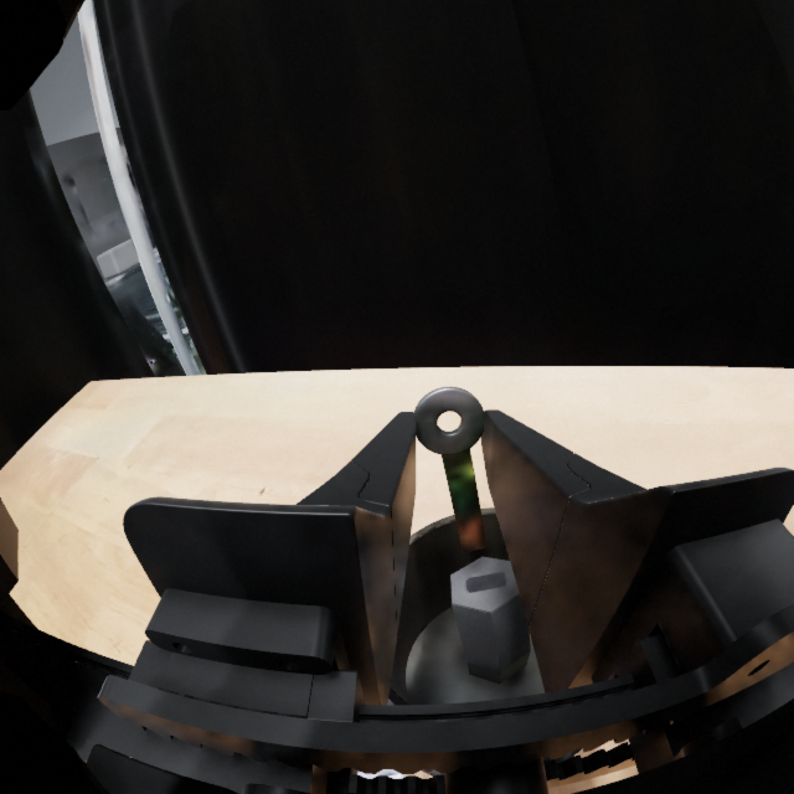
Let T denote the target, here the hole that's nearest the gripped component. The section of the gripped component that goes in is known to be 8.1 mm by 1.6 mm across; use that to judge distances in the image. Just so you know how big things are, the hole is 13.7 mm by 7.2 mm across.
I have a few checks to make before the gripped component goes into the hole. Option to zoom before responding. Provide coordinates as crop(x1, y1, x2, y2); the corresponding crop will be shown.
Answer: crop(410, 470, 550, 610)
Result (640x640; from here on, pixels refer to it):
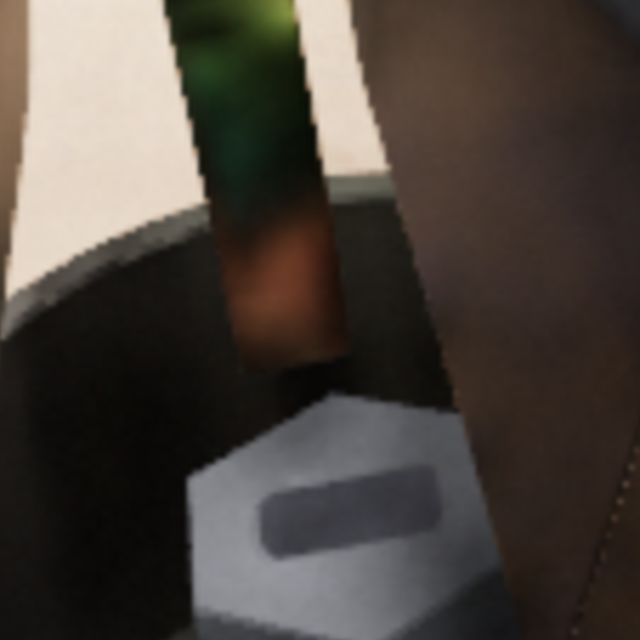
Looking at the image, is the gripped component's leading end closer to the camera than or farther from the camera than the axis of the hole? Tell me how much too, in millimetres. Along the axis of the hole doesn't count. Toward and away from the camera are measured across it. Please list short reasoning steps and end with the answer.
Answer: Leading end at [298, 364], hole at [351, 511]
Gap along the axis ≈ 13.2 mm
Pushed straight in, it lands at [323, 493]
Its miss has a component of 23.5 px farther from the camera
Scale that way ≈ 9.17 px/mm
Offset = 23.5 / 9.17 = 2.6 mm
Final answer: farther, 2.6 mm
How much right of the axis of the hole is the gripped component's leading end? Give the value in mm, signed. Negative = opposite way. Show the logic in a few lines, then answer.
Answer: Leading end at [298, 364], hole at [351, 511]
Gap along the axis ≈ 13.2 mm
Pushed straight in, it lands at [323, 493]
Its miss has a component of 23.5 px left
Scale that way ≈ 13.57 px/mm
Offset = 23.5 / 13.57 = 1.7 mm
Final answer: -1.7
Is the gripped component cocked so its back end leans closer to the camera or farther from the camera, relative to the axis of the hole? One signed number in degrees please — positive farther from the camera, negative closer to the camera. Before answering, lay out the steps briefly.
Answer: Leading end at [298, 364]
30 mm back along its center line: [228, 8]
If it were straight, that would be at [223, 5]
The difference has a component of 3.7 px closer to the camera
At about 7.67 px/mm, that's 3.7 / 7.67 = 0.5 mm
Its back end leans asin(0.5 / 30) = 1° that way, so its leading end points farther from the camera
Final answer: -1
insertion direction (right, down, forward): [0.25, 0.93, 0.29]
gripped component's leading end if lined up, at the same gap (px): [326, 381]
